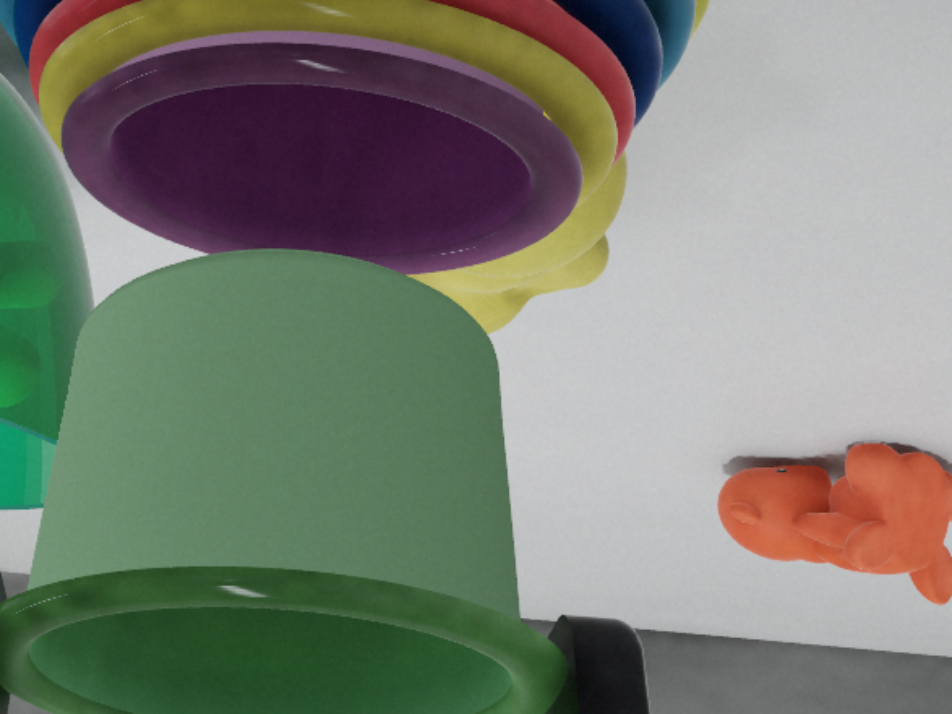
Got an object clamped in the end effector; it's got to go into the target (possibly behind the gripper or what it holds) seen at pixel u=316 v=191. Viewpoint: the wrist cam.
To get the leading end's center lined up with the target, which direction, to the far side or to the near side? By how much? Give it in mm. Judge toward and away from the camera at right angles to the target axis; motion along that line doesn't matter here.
far side, 3.8 mm
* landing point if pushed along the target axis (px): (305,177)
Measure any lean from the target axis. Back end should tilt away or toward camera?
away
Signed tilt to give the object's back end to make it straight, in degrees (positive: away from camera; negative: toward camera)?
+13°
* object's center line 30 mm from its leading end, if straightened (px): (255,635)
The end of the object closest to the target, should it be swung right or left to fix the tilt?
It should be swung right.
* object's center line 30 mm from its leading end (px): (271,622)
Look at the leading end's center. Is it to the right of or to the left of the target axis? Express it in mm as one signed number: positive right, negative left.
-1.3
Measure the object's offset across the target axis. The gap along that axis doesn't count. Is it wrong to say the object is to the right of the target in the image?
Yes
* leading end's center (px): (286,350)
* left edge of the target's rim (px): (102,169)
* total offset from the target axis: 4.0 mm
